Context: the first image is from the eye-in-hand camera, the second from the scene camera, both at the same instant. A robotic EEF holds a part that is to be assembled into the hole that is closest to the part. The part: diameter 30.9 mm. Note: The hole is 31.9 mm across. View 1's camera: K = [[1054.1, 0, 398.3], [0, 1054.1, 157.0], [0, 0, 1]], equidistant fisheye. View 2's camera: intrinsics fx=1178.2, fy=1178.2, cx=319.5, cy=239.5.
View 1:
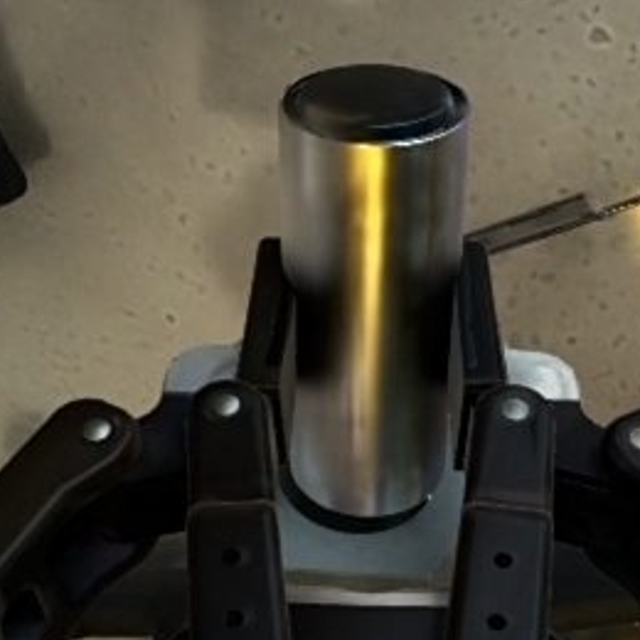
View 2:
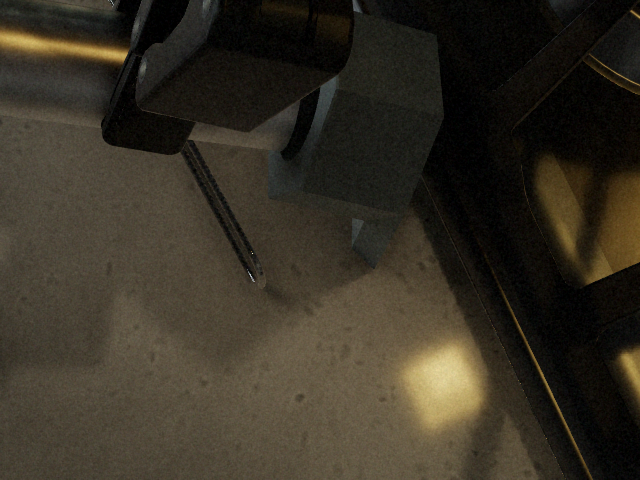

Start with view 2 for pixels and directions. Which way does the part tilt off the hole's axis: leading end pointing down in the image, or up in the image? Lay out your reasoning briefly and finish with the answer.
Leading end at [287, 95]
50 mm back along its center line: [105, 69]
If it were straight, that would be at [109, 49]
The difference has a component of 20.8 px down in the image
At about 3.82 px/mm, that's 20.8 / 3.82 = 5.4 mm
Its back end leans asin(5.4 / 50) = 6° that way, so its leading end points up in the image
=> Up
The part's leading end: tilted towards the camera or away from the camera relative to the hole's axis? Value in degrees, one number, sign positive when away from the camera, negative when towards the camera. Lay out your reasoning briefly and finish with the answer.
Leading end at [287, 95]
50 mm back along its center line: [105, 69]
If it were straight, that would be at [109, 49]
The difference has a component of 0.7 px away from the camera
At about 0.47 px/mm, that's 0.7 / 0.47 = 1.5 mm
Its back end leans asin(1.5 / 50) = 2° that way, so its leading end points towards the camera
=> -2
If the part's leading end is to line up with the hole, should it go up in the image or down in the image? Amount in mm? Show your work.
Leading end at [287, 95], hole at [299, 105]
Gap along the axis ≈ 3.8 mm
Pushed straight in, it lands at [299, 99]
Its miss has a component of 5.9 px up in the image
Scale that way ≈ 3.63 px/mm
Offset = 5.9 / 3.63 = 1.6 mm
=> 1.6 mm down
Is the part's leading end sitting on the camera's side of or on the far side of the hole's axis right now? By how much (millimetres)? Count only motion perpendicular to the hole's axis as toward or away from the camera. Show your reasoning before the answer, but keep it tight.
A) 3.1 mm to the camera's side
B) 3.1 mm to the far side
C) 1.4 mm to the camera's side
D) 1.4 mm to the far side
View 2: leading end at [287, 95], hole at [299, 105]
View 1: leading end at [367, 460], hole at [356, 471]
Let g be the gap along the axis, d the offset away from view 2's camera, and s the offset downward in view 2
s ≈ -1.6 mm
In view 2 it looks 4.0 mm out along the axis: 0.96 g + 0.28 d = 4.0
In view 1 it looks 2.1 mm across the axis (right is positive): 0.65 d - 0.76 s = 2.1
Solving: g = 3.8 mm, d = 1.4 mm
=> D
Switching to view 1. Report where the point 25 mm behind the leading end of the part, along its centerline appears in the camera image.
[369, 364]
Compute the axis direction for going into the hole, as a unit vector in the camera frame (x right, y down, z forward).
[-0.09, 0.83, 0.55]
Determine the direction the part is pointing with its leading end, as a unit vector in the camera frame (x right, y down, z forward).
[-0.03, 0.88, 0.47]
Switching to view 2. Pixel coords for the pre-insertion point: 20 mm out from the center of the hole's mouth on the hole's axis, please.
[231, 87]
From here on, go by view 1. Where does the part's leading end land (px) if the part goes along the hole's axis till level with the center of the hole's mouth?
[366, 472]
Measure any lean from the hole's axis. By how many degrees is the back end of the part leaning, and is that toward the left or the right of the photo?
4°, toward the left.
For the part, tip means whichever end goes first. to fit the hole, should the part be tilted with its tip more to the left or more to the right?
left
